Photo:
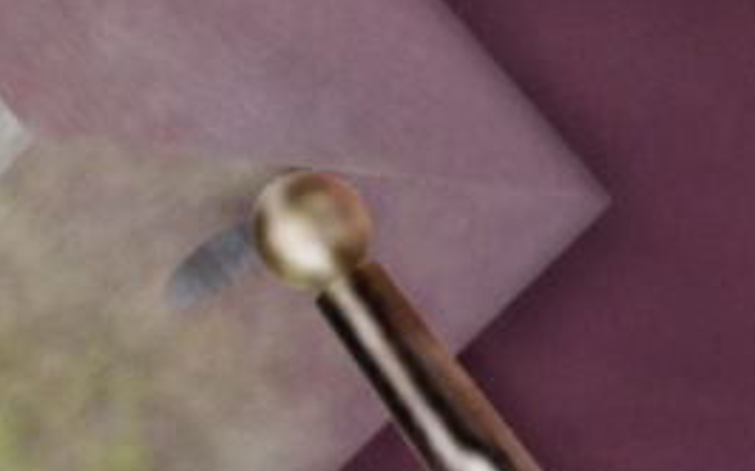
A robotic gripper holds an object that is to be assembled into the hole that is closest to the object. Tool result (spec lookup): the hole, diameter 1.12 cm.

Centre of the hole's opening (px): (218, 263)
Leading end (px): (276, 184)
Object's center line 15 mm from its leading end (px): (385, 329)
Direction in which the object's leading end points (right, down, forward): [-0.61, -0.79, 0.10]
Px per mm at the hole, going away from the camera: 4.4
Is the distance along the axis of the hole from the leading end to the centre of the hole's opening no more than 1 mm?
Yes
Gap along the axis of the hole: 0 mm
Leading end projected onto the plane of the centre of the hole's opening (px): (275, 183)
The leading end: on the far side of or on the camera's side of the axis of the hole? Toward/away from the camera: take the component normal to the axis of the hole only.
Camera's side
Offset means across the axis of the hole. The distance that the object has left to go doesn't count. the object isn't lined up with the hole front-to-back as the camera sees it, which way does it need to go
back, away from the camera
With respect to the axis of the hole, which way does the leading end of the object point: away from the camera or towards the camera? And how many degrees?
Towards, 3°
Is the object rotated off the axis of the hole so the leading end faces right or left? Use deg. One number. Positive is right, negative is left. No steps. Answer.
+2
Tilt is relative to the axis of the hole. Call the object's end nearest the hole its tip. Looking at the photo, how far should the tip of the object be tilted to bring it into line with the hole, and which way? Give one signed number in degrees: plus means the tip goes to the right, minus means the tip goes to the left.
-2°
